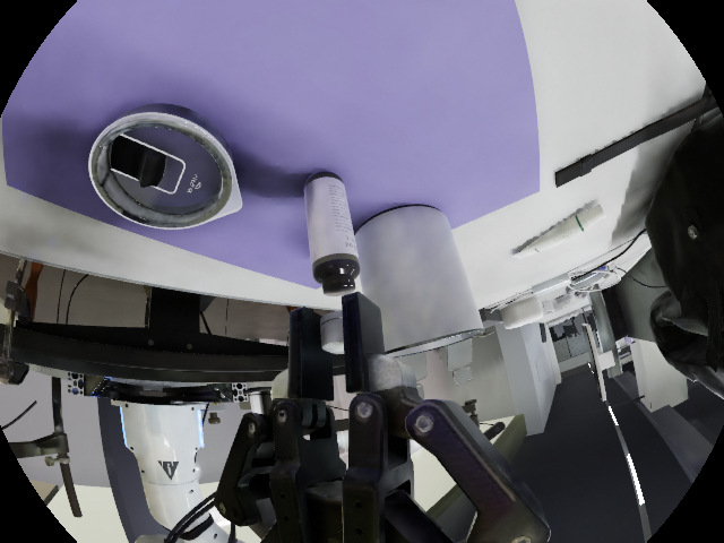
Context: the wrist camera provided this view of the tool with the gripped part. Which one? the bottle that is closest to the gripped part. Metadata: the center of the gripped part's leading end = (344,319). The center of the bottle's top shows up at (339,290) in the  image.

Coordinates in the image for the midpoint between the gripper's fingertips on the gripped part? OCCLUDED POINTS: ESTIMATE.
(334,309)
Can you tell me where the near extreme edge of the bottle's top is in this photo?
(338,284)
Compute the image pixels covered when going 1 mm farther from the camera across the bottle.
0.7
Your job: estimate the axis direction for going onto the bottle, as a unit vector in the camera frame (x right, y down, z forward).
[-0.18, -0.90, 0.39]
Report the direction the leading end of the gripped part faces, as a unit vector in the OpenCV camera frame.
[-0.08, -0.84, 0.53]
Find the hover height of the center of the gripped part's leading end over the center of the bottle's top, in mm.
15.6 mm
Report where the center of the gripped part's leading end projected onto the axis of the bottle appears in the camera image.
(344,321)
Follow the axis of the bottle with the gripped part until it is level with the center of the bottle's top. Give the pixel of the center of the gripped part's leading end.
(339,287)
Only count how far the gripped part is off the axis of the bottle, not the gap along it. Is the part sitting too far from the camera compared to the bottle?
No
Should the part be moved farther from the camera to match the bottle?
Yes
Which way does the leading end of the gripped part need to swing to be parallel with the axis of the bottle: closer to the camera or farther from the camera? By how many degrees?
Closer, 9 degrees
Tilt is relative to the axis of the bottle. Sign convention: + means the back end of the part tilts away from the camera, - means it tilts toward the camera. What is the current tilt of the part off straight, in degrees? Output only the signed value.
-9
